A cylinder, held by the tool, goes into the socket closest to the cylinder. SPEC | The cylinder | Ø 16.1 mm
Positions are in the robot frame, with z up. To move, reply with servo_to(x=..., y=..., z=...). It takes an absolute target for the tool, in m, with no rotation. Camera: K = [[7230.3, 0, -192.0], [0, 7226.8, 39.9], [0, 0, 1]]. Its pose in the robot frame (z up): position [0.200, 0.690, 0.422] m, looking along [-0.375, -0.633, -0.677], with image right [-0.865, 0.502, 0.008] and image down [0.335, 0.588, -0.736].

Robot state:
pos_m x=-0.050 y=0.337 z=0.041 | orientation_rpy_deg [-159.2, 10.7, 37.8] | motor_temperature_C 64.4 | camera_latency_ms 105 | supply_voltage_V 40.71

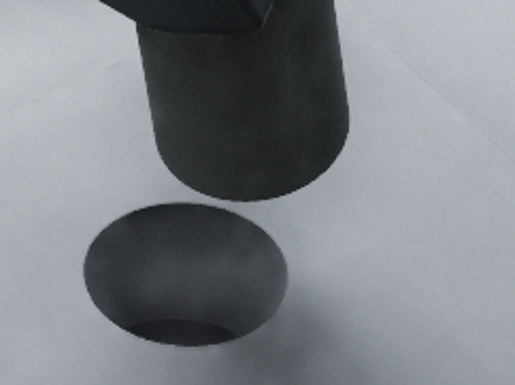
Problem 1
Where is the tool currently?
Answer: x=-0.050 y=0.337 z=0.041
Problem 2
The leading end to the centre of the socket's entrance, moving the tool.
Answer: servo_to(x=-0.043, y=0.338, z=0.029)
